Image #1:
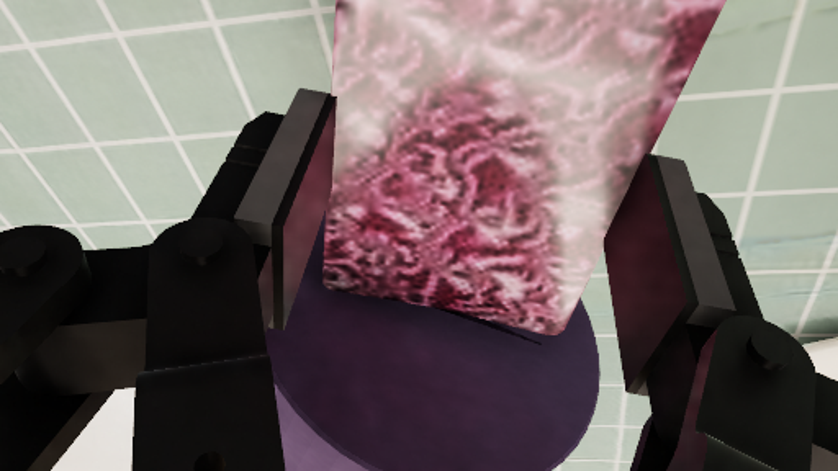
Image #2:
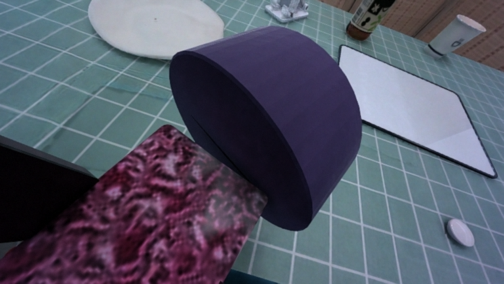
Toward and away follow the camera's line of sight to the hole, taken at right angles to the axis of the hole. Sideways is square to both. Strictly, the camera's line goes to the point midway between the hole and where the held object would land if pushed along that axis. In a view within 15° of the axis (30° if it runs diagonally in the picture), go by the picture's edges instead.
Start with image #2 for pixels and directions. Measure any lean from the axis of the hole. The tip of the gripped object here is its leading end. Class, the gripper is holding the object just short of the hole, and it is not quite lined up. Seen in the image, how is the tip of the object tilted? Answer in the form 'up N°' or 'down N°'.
up 13°
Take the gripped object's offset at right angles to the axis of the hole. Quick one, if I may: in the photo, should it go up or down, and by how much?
Down, 1.1 mm
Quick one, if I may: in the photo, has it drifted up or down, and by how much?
Up, 1.1 mm
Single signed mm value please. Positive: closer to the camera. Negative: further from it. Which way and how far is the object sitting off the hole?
6.3
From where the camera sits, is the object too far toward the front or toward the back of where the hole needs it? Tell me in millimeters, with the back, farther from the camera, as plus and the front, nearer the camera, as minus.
-6.3 mm
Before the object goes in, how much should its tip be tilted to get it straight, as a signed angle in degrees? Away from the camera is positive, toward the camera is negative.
-2°
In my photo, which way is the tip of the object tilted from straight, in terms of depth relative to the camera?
Away from the camera
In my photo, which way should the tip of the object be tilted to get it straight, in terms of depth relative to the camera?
Toward the camera
